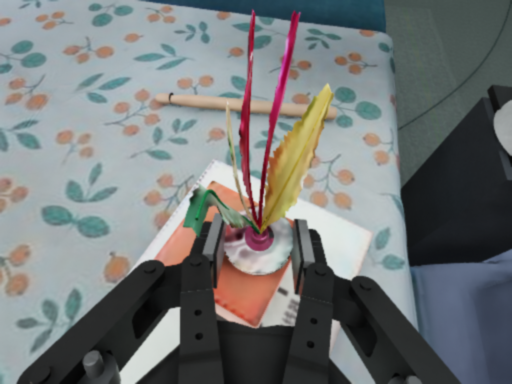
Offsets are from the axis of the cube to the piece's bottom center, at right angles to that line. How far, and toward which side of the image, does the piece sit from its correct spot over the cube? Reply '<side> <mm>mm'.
right 17.2mm

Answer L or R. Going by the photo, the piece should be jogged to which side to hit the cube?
L

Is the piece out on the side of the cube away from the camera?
No

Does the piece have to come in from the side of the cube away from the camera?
No

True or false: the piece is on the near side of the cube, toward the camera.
True

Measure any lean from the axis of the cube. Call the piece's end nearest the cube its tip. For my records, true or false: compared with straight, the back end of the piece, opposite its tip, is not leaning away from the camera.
True
